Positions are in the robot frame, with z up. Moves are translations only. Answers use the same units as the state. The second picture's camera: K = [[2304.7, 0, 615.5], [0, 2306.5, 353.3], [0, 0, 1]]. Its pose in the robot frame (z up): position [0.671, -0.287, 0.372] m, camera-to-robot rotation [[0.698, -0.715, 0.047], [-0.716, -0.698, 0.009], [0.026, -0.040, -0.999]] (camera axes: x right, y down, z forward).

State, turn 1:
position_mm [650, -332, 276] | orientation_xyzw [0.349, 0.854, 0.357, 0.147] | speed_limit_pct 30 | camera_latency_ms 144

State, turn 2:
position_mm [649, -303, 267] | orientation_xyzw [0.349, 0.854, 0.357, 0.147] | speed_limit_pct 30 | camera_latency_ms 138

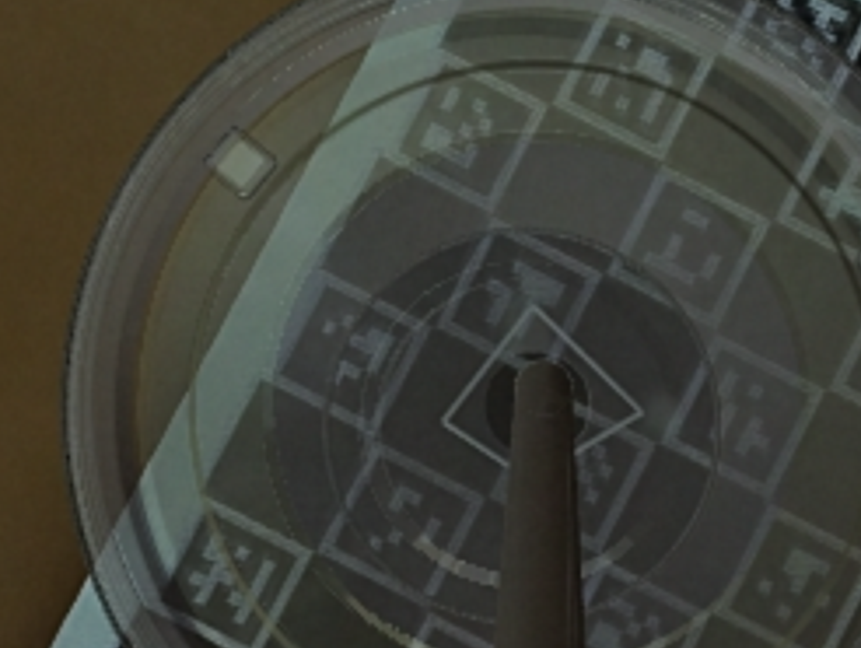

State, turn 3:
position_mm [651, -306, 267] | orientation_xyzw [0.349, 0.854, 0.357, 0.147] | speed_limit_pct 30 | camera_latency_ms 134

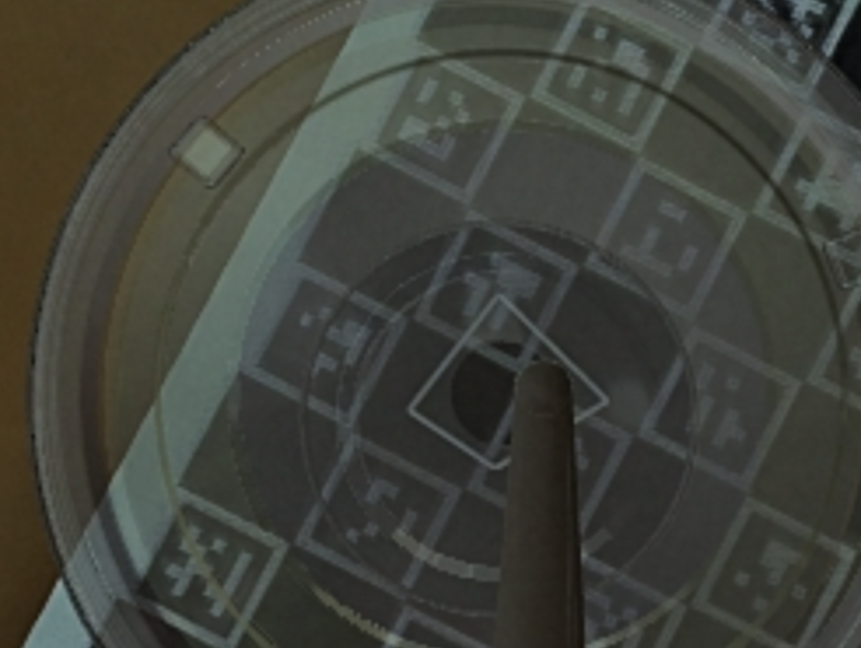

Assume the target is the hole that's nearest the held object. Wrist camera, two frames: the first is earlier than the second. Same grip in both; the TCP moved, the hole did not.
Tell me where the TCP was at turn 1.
[650, -332, 276]
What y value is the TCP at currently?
-306 mm
